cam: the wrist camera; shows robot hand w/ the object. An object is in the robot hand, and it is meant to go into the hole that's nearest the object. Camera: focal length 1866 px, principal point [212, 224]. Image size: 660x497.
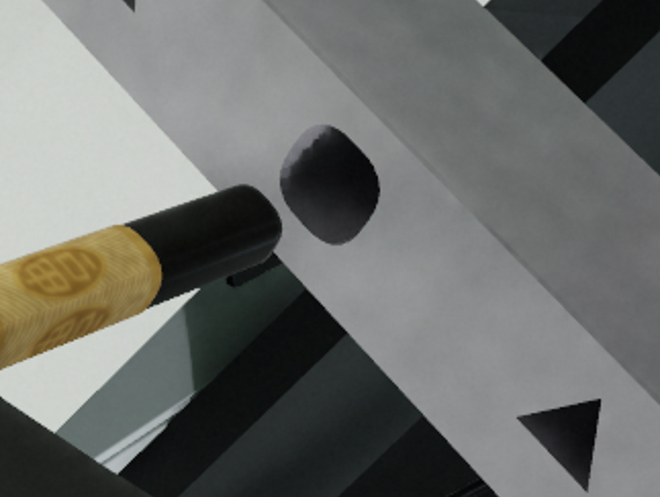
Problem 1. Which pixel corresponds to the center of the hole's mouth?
[328, 185]
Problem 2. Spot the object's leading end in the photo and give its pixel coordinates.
[253, 222]
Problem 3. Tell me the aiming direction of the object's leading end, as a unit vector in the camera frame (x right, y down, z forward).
[0.62, -0.22, 0.75]
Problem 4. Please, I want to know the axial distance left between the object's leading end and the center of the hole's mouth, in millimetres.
8.7
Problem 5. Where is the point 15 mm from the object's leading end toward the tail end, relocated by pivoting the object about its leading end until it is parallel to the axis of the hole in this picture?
[142, 260]
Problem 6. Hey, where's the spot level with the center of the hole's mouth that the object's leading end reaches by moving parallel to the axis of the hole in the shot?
[311, 202]
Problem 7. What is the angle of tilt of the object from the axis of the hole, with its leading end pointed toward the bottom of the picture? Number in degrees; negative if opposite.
-0.8
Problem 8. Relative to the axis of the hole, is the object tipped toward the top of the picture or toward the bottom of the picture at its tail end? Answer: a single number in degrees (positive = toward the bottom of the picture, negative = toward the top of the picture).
+0.8
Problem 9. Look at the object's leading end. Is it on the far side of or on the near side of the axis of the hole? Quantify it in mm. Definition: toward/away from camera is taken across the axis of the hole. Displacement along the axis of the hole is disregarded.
2.6 mm to the far side
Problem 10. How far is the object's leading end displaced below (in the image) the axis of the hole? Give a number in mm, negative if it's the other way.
+1.0
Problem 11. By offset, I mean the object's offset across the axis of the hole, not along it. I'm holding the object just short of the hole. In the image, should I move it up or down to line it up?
up
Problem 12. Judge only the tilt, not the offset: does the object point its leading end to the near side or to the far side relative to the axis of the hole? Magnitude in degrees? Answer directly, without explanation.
0.5 degrees to the far side
